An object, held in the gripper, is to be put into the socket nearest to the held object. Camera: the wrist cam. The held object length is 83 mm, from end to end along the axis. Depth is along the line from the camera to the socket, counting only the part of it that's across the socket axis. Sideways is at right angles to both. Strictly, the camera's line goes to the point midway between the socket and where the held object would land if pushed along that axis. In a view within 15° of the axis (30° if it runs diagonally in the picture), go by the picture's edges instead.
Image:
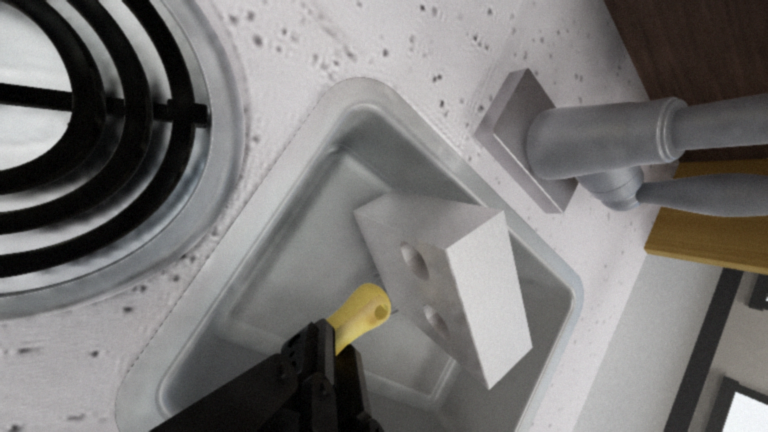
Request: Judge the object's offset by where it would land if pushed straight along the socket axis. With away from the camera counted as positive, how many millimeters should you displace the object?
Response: -12 mm
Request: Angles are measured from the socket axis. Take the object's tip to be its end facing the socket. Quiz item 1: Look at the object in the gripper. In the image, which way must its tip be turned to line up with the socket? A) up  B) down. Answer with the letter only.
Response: B
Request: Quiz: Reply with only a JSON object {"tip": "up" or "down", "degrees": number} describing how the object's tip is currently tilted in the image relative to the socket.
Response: {"tip": "up", "degrees": 5}
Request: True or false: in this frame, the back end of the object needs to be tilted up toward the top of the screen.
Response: True
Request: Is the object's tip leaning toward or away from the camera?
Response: It's leaning toward the camera.
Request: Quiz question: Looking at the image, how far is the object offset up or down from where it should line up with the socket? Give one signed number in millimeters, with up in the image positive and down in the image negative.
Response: -5 mm
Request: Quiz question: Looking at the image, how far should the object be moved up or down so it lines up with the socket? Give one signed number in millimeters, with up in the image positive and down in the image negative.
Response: +5 mm
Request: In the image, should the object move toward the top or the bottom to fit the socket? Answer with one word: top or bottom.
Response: top
